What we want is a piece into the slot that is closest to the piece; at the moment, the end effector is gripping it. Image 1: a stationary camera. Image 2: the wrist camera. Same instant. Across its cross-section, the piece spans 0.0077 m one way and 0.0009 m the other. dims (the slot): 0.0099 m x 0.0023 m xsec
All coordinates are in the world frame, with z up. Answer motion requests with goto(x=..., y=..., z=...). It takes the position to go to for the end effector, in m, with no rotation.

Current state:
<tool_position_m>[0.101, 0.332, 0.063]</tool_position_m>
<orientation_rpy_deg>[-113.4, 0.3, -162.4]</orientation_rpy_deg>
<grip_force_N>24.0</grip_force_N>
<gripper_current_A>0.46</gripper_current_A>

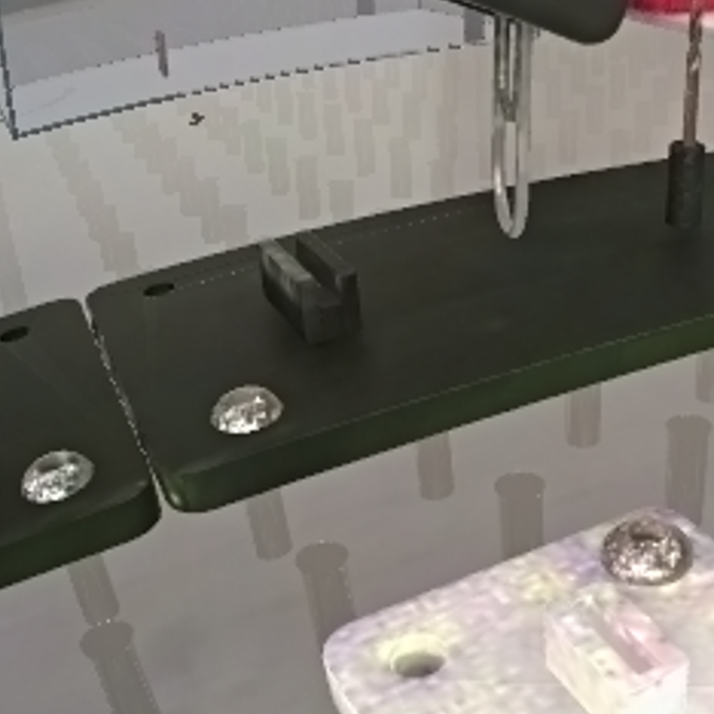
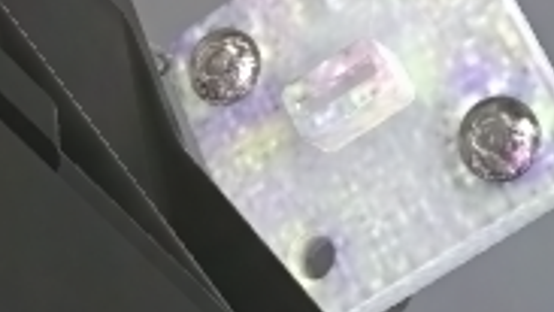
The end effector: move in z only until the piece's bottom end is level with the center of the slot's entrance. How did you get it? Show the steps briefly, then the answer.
Now at [0.101, 0.332, 0.063]
Move by [0.000, 0.000, -0.032]
x: 0.101 + 0.000 = 0.101
y: 0.332 + 0.000 = 0.332
z: 0.063 - 0.032 = 0.031
Answer: goto(x=0.101, y=0.332, z=0.031)
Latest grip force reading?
24.0 N
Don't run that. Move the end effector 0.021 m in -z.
goto(x=0.101, y=0.332, z=0.042)
